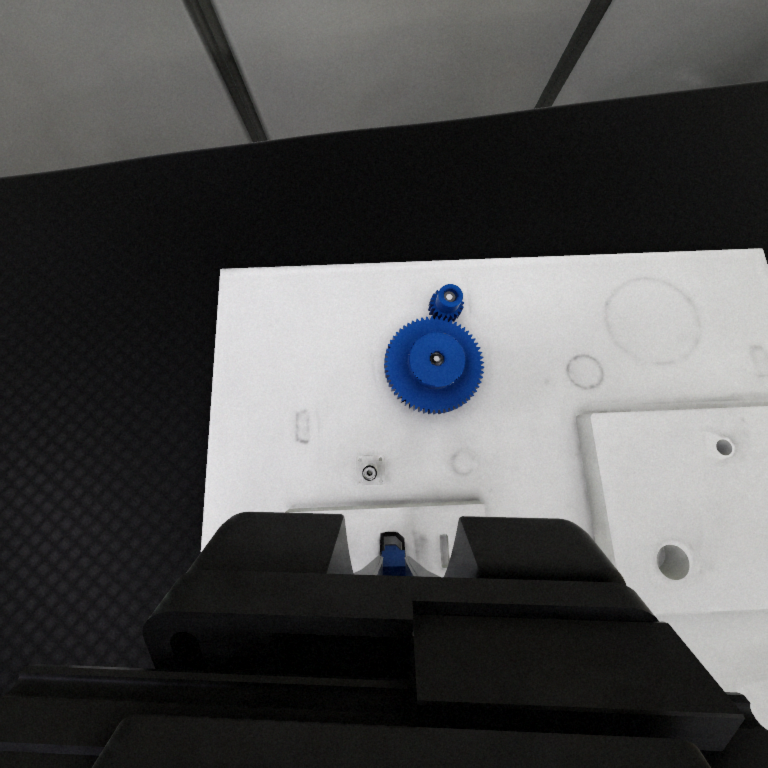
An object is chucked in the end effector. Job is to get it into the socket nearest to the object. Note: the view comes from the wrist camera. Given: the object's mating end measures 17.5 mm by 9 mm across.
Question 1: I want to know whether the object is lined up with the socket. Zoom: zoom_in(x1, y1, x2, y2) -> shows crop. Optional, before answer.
zoom_in(340, 510, 440, 610)
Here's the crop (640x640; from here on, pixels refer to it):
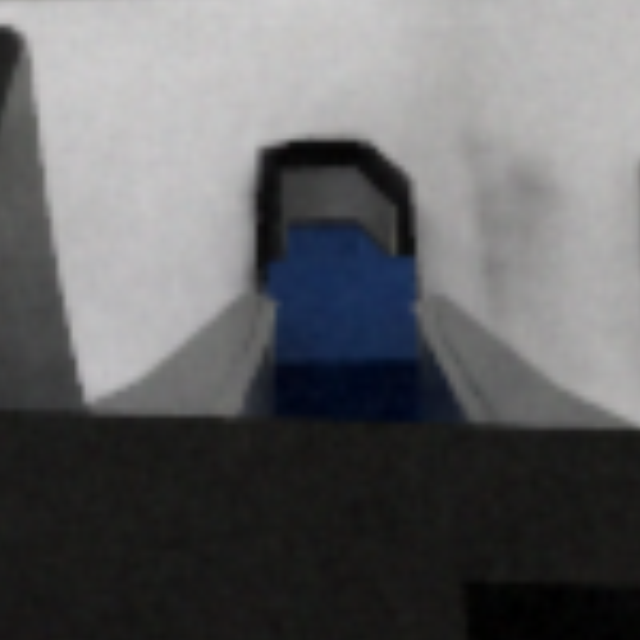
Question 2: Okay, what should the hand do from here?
Tilt the object's tail end 6° towards the camera, pivoting on its leading end. Move the object 2.0 mm towards the camera. Then push it straight in.
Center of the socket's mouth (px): (340, 282)
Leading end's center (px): (343, 327)
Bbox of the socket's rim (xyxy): [279, 167, 401, 401]
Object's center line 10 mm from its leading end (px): (344, 394)
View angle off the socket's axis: 20°
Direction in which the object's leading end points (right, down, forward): [0.03, 0.08, 1.00]
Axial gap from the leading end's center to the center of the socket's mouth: 4.2 mm
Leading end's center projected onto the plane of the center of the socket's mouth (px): (341, 306)
